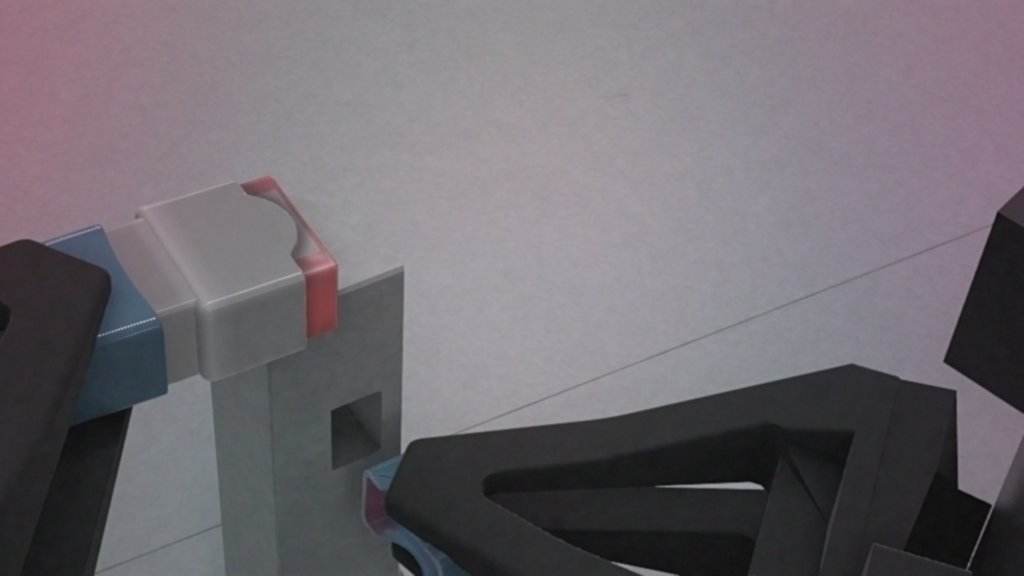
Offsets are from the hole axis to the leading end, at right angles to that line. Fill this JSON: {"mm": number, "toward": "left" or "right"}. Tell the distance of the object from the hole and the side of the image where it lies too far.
{"mm": 1.6, "toward": "left"}
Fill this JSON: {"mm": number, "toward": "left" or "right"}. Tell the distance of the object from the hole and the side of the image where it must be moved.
{"mm": 1.6, "toward": "right"}
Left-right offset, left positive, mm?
1.6 mm
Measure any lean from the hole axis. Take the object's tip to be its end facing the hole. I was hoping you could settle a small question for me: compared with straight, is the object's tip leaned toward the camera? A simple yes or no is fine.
Yes
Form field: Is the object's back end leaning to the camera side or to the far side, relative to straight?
The back end leans 5° to the far side.
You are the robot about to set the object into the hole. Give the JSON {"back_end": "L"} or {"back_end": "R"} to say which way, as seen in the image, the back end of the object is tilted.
{"back_end": "R"}
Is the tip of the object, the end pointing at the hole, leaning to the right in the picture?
No
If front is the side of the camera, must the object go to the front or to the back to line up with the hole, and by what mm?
To the front, 0.7 mm.
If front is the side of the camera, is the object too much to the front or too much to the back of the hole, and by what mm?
Too much to the back, 0.7 mm.
